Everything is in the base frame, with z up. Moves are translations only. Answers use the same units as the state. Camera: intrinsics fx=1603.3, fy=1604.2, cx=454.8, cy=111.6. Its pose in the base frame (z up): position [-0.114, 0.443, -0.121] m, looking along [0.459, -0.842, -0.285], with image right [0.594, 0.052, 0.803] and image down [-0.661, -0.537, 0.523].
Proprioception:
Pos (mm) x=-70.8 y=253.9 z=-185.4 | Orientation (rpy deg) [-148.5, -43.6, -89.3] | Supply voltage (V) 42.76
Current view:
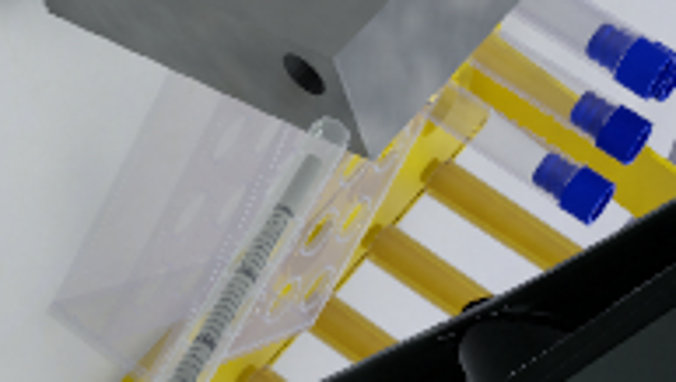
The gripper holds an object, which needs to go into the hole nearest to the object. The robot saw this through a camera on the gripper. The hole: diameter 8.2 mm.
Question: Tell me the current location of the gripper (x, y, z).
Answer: x=-70.8 y=253.9 z=-185.4

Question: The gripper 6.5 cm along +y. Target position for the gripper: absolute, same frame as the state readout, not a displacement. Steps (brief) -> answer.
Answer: Now at x=-70.8 y=253.9 z=-185.4
Move by x=0.0 y=65.0 z=0.0
x: -70.8 + 0.0 = -70.8
y: 253.9 + 65.0 = 318.9
z: -185.4 + 0.0 = -185.4
So: x=-70.8 y=318.9 z=-185.4
